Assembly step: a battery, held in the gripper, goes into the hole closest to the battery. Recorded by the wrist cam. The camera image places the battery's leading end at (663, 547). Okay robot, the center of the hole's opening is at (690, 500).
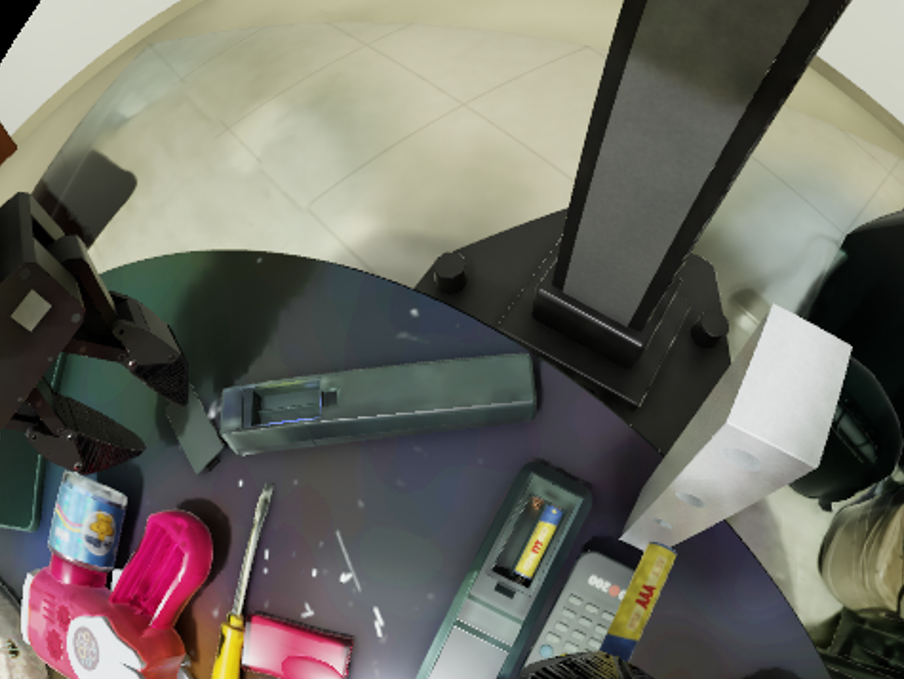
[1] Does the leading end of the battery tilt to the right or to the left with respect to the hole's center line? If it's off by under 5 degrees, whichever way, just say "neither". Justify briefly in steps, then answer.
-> Leading end at (663, 547)
30 mm back along its center line: (626, 628)
If it were straight, that would be at (626, 628)
The difference has a component of 0.1 px to the right
At about 3.08 px/mm, that's 0.1 / 3.08 = 0.0 mm
Its rear end leans asin(0.0 / 30) = 0° that way
Answer: neither
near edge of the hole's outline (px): (692, 495)
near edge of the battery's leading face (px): (664, 543)
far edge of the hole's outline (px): (688, 504)
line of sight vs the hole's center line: 74 degrees
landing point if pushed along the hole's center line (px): (685, 497)
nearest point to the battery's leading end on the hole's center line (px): (669, 549)
